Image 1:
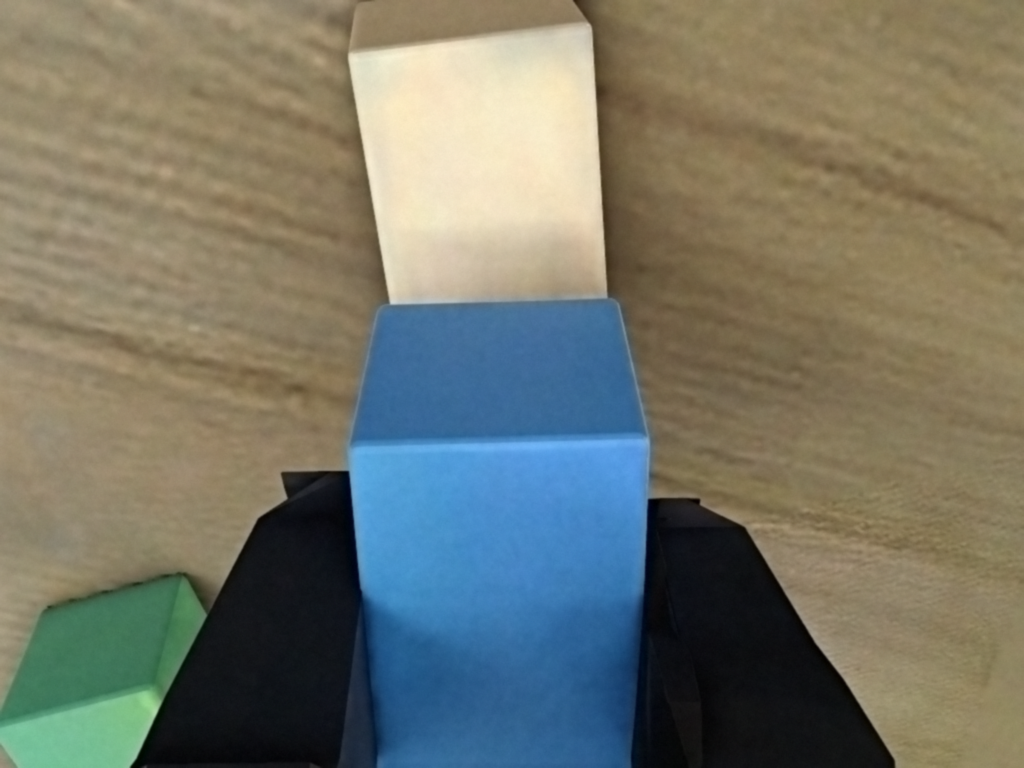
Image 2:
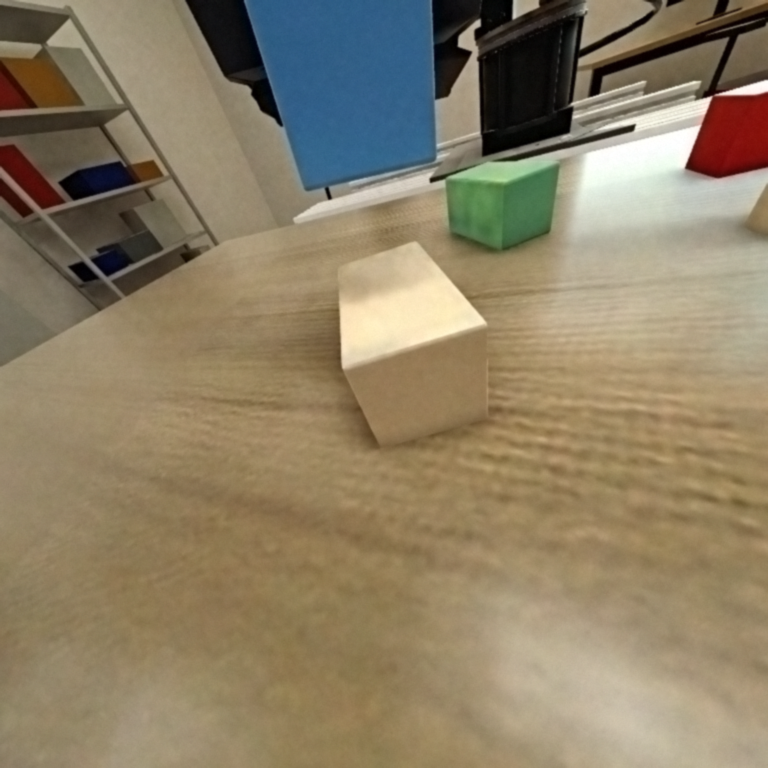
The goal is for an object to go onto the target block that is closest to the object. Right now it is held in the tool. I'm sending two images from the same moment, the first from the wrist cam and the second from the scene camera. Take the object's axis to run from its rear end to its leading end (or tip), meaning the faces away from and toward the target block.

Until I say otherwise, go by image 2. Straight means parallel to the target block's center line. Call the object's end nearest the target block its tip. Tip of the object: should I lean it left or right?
Right.
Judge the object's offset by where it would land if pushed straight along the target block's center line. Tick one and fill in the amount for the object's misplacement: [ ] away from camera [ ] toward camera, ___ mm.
Away from camera, 22 mm
